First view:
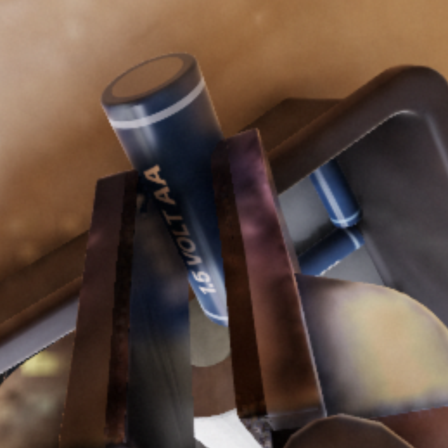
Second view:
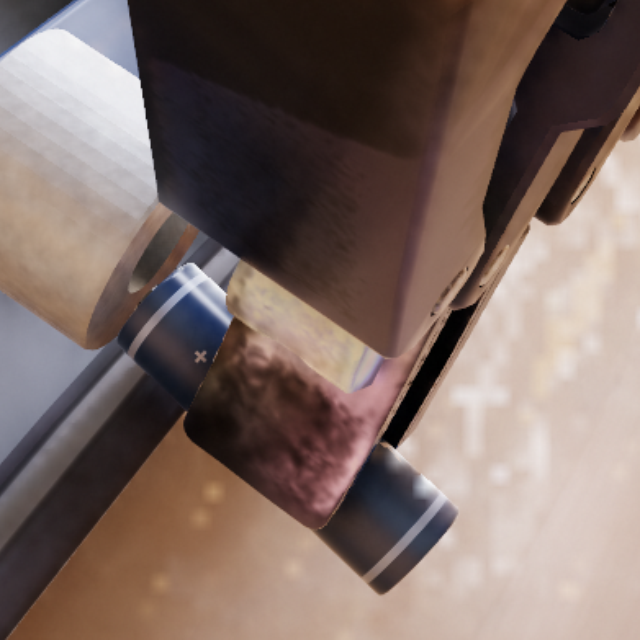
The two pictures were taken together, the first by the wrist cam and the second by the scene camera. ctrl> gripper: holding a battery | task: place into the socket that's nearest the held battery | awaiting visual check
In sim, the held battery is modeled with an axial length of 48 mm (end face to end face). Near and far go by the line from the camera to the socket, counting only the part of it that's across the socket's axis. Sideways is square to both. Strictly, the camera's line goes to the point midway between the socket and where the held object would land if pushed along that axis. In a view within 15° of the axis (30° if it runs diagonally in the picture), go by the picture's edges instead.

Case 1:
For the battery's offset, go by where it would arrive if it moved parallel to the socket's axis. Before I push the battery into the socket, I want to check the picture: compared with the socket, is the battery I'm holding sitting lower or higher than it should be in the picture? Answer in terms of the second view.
lower

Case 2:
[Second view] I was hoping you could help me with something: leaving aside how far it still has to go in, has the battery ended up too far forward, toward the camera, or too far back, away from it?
forward

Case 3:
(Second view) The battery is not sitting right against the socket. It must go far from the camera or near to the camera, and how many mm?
Far from the camera, by 5.3 mm.

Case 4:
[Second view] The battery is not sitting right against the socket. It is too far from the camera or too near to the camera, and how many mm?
Too near to the camera, by 5.3 mm.

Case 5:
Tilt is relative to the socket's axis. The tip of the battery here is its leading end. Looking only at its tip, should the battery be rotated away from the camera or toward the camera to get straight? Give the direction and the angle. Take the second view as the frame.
Toward the camera, 2.0°

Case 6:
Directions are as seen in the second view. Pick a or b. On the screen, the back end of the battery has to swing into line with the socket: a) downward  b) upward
b

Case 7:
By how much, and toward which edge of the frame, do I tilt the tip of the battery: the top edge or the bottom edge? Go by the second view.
8.7° toward the bottom edge

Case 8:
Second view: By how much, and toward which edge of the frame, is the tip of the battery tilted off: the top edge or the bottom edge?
8.7° toward the top edge
